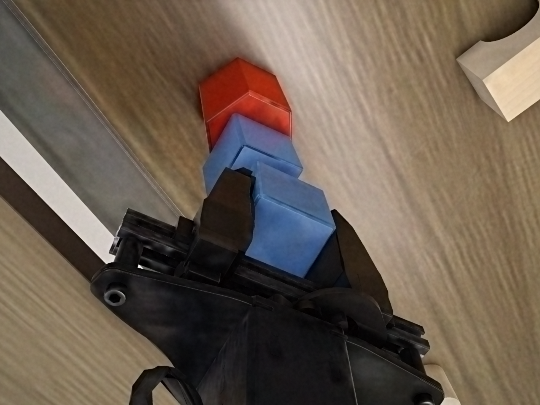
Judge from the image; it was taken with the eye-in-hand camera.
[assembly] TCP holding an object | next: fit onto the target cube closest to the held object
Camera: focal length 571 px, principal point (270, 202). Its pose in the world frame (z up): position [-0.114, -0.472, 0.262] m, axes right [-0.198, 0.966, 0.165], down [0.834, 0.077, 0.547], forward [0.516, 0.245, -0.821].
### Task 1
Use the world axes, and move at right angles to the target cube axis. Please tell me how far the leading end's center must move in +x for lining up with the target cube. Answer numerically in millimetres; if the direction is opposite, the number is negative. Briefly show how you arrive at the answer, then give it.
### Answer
Move right ≈ -3.8 mm, along [-0.42, 0.91, 0.00]
Move away from the camera ≈ -3.1 mm, along [0.91, 0.42, 0.00]
x: -3.8 × -0.42 + -3.1 × 0.91 = -1.2 mm
So: -1.2

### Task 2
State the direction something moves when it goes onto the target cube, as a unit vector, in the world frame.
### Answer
[0.00, 0.00, -1.00]

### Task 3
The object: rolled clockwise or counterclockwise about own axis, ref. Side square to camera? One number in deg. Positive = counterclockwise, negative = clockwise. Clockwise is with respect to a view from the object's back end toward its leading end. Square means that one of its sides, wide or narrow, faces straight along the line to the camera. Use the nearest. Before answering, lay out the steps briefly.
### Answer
Across its leading end, its midline runs from (237, 192) to (305, 222)
Square to the camera, that would run from (234, 213) to (310, 201)
So it's rolled about 35° clockwise
So: -35

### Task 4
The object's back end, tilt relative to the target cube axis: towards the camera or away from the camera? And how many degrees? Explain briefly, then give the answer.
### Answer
Leading end at (272, 207)
20 mm back along its center line: (276, 232)
If it were straight, that would be at (281, 238)
The difference has a component of 7.1 px towards the camera
At about 2.23 px/mm, that's 7.1 / 2.23 = 3.2 mm
Its back end leans asin(3.2 / 20) = 9° that way, so its leading end points away from the camera
So: towards, 9°

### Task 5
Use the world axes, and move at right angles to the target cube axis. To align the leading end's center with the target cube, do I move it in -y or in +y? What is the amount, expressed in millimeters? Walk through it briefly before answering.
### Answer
Move right ≈ -3.8 mm, along [-0.42, 0.91, 0.00]
Move away from the camera ≈ -3.1 mm, along [0.91, 0.42, 0.00]
y: -3.8 × 0.91 + -3.1 × 0.42 = -4.8 mm
So: -y, 4.8 mm

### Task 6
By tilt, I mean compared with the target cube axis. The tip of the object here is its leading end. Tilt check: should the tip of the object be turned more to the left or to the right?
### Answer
left

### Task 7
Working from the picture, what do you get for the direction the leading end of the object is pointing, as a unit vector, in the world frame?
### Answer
[0.12, 0.13, -0.99]

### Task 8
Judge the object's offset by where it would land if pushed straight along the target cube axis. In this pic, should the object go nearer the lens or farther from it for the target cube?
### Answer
Nearer

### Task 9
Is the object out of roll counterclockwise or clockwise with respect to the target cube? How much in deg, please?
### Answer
counterclockwise, 2°

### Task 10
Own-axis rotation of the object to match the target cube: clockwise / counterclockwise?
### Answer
clockwise

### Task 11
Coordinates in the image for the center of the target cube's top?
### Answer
(256, 186)

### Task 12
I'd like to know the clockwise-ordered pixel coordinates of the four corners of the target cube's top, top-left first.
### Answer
(242, 142), (305, 169), (268, 226), (207, 203)

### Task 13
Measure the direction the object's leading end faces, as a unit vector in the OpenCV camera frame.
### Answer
[-0.06, -0.43, 0.90]

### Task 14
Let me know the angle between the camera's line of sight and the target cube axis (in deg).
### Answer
33°

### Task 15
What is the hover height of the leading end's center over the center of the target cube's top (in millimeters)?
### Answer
12.7 mm

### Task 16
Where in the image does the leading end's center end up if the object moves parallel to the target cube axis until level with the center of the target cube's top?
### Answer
(266, 190)
